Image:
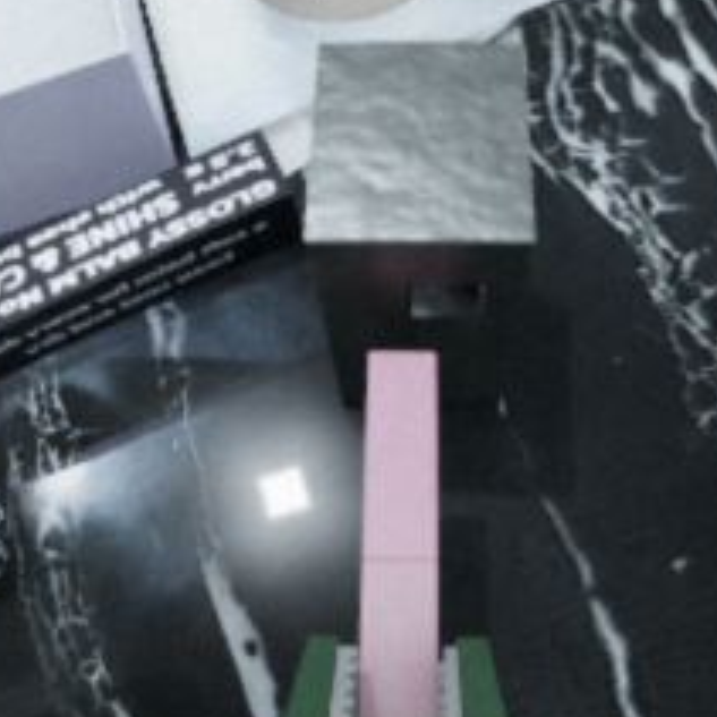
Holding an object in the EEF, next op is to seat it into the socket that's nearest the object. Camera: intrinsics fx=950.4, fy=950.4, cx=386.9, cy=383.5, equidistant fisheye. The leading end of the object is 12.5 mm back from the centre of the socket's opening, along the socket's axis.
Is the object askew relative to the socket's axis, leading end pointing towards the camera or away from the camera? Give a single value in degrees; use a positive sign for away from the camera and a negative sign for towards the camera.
10

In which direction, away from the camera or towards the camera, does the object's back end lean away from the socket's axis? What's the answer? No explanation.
Towards

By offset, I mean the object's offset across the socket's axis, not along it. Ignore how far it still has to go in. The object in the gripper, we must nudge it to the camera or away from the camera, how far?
To the camera, 5 mm.

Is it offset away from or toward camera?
Away

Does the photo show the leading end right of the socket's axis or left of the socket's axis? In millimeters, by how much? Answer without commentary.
8 mm left

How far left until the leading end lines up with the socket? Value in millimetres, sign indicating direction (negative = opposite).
-8

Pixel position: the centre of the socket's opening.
(444, 301)

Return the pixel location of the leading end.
(401, 368)

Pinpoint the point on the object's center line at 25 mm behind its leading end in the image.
(400, 482)

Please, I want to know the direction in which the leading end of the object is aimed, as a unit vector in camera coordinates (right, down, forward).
[0.02, -0.85, 0.52]

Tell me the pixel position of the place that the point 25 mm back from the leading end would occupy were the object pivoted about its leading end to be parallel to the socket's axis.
(399, 491)

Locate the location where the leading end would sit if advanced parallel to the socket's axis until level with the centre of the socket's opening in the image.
(402, 310)

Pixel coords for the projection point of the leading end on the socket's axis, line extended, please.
(445, 359)
